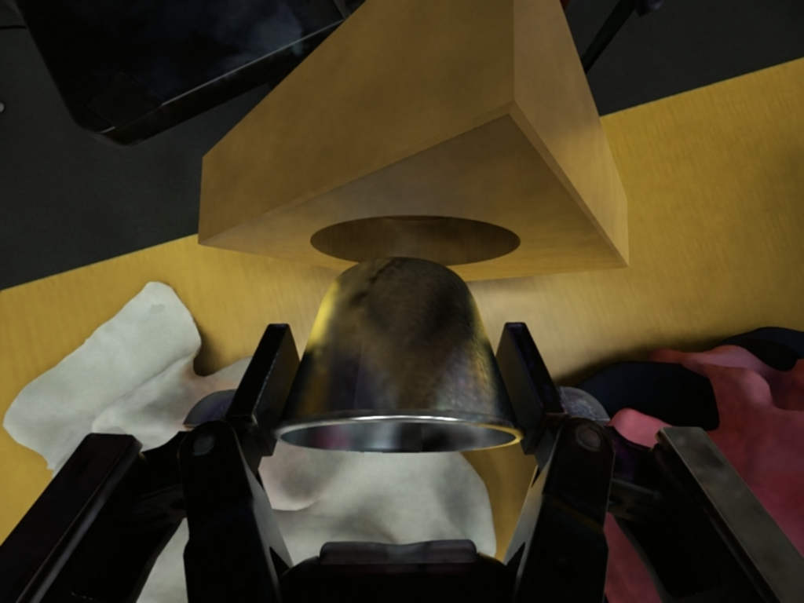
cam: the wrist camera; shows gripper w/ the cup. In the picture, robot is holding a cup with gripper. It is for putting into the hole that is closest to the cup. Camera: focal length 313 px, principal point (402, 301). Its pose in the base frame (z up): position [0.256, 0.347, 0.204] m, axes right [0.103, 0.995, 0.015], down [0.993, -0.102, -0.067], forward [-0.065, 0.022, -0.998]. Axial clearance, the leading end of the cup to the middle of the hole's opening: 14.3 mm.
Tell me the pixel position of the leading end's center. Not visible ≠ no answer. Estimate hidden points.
(399, 297)

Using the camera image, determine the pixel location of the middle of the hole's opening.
(413, 249)

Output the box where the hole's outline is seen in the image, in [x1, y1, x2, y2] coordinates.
[310, 215, 520, 267]

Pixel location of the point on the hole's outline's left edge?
(314, 248)

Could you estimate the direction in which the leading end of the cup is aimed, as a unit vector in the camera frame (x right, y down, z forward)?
[0.00, -0.86, 0.51]

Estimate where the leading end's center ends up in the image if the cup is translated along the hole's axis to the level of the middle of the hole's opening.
(399, 263)

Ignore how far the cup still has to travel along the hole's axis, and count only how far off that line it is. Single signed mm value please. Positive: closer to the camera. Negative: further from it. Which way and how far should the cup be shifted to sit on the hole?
25.7

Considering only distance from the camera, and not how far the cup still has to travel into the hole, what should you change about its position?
Move it closer to the camera

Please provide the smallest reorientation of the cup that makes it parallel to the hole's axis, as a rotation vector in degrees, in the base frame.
[3, 27, 0]

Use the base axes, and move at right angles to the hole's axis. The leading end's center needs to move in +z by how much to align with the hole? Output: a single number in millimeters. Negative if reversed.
25.9

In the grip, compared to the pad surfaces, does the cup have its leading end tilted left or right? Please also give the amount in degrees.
1° right

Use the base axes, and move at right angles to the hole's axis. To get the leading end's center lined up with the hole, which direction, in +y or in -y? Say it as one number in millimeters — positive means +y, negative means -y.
4.6

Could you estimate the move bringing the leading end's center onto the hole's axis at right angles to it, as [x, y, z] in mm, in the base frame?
[0.5, 4.6, 25.9]

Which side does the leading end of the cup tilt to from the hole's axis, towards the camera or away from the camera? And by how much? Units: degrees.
27° away

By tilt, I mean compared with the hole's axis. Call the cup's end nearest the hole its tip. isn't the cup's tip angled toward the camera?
no

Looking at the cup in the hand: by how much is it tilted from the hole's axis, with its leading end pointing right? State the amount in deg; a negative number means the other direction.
-1

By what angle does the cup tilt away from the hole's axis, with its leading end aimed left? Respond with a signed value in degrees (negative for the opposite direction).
1

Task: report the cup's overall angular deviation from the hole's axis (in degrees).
27

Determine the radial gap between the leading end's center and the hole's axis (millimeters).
26.3
